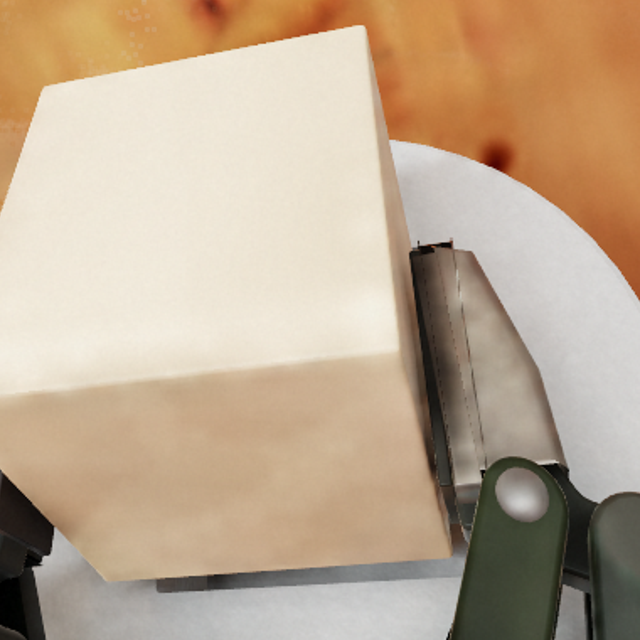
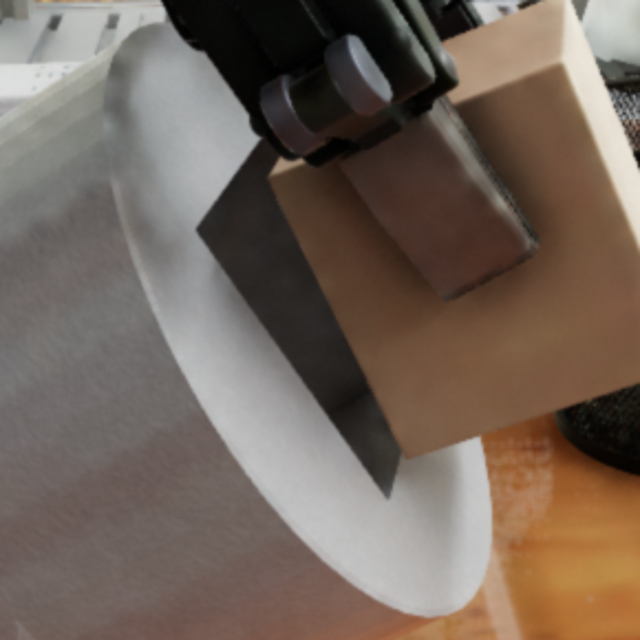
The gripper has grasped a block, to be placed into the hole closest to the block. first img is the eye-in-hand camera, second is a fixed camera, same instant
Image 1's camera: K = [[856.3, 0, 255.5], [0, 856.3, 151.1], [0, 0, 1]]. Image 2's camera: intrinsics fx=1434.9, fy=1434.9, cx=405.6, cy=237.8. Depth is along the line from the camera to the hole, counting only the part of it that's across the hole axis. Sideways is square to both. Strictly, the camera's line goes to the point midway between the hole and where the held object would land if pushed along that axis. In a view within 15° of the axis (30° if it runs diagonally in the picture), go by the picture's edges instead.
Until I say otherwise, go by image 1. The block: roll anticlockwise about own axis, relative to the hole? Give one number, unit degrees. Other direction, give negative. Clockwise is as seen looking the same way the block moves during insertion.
0
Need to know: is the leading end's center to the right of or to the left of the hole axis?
Left
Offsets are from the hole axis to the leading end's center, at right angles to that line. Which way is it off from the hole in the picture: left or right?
Left
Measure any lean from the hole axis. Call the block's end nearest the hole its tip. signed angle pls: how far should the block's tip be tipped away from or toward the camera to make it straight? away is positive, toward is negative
+8°
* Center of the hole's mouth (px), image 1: (310, 403)
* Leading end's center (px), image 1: (275, 397)
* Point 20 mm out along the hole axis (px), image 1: (289, 362)
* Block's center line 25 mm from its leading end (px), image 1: (240, 321)
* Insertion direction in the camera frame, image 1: [0.24, 0.60, 0.76]
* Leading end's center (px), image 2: (359, 265)
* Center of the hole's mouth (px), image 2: (323, 304)
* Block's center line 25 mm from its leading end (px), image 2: (470, 224)
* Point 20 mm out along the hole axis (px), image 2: (403, 260)
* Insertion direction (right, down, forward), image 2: [-0.83, 0.46, 0.30]
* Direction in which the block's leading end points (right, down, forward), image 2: [-0.91, 0.34, 0.25]
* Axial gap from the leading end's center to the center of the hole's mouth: 9.7 mm
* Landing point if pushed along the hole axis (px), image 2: (321, 286)
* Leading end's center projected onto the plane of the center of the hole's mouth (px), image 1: (286, 416)
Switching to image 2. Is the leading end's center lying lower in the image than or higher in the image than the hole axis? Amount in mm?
3.4 mm higher
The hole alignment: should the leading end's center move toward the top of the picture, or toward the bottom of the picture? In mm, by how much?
3.4 mm down
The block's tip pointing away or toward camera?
toward
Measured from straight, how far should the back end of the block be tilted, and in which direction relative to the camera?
3°, toward the camera
